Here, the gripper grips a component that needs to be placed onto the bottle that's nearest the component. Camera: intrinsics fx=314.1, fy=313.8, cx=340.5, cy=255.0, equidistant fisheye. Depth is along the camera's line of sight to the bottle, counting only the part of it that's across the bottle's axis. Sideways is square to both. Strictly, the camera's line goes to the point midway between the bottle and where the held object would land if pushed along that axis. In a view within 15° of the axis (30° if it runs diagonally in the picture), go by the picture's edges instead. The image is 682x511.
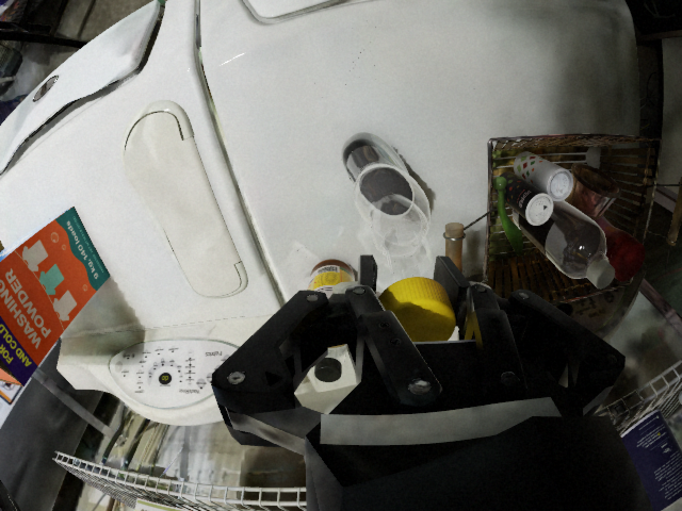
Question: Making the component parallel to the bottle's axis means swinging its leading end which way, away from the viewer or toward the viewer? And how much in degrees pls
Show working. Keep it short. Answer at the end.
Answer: If it were straight, the component would be seen about 42° from end-on
It's seen about 42° from end-on
Its rear end leans 42 - 42 = 0°
Answer: 0°
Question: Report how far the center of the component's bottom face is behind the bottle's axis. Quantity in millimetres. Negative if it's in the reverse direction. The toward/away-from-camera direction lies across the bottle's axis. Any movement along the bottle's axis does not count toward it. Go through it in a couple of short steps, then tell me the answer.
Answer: Leading end at (412,306), bottle at (411,261)
Gap along the axis ≈ 47.1 mm
Pushed straight on, it lands at (397,255)
Its miss has a component of 10.5 px toward the viewer
Scale that way ≈ 1.4 px/mm
Offset = 10.5 / 1.4 = 7.5 mm
Answer: -7.5
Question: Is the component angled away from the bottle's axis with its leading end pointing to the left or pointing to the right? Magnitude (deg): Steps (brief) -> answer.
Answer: Leading end at (412,306)
10 mm back along its center line: (416,321)
If it were straight, that would be at (416,321)
The difference has a component of 0.2 px to the left
At about 2.25 px/mm, that's 0.2 / 2.25 = 0.1 mm
Its rear end leans asin(0.1 / 10) = 1° that way, so its leading end points to the right
Answer: 1° right
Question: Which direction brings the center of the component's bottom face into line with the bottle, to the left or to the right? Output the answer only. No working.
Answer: Right
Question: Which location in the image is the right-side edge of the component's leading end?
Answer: (447,295)
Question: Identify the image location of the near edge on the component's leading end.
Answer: (403,278)
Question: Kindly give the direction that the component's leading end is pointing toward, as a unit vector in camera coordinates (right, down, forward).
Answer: [0.01, -0.51, 0.86]
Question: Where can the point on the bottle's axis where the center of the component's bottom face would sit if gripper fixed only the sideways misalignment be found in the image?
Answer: (428,313)
